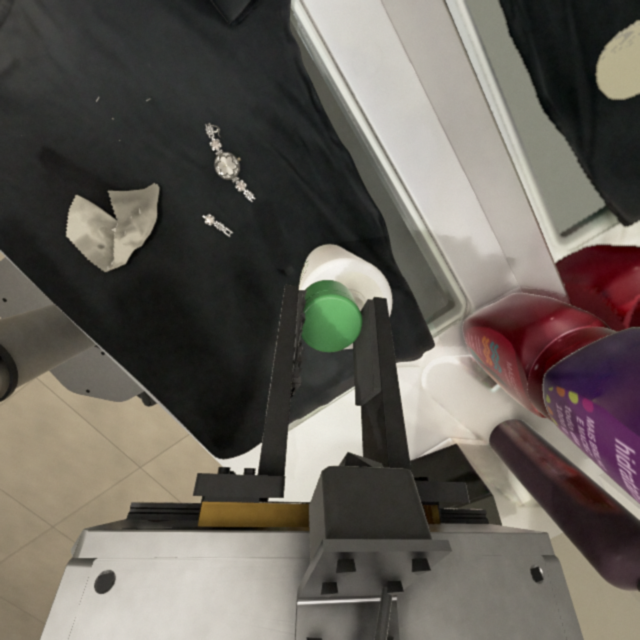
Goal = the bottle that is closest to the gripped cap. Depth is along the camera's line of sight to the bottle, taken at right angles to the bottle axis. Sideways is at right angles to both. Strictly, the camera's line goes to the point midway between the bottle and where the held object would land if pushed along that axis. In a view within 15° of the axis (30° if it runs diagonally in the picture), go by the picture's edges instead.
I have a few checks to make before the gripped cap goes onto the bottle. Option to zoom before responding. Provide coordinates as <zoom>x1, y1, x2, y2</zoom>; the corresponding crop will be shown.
<zoom>220, 230, 370, 380</zoom>
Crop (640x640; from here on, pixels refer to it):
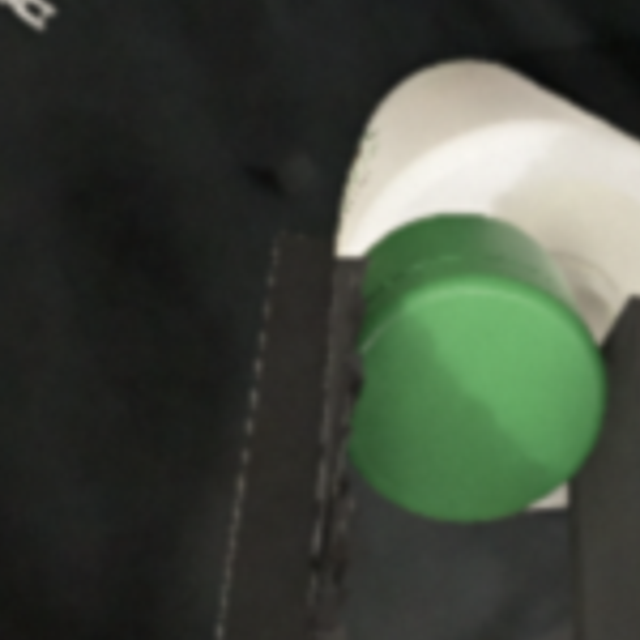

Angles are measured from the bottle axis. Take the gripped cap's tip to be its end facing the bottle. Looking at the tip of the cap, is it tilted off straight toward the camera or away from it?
Toward

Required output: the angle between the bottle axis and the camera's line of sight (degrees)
18

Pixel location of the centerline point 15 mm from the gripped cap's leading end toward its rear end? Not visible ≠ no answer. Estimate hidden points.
[464, 371]

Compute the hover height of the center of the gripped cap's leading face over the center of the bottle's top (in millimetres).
17

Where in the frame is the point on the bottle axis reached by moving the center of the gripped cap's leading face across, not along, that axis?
[571, 385]

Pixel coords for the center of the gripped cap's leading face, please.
[453, 325]

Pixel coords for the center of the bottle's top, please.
[553, 353]

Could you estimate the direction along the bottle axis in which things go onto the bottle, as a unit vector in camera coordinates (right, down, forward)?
[-0.05, -0.29, 0.96]

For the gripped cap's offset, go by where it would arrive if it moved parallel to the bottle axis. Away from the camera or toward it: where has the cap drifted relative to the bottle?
Toward it

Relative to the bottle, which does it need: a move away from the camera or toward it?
away

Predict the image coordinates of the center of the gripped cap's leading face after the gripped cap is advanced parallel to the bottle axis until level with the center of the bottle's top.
[445, 297]
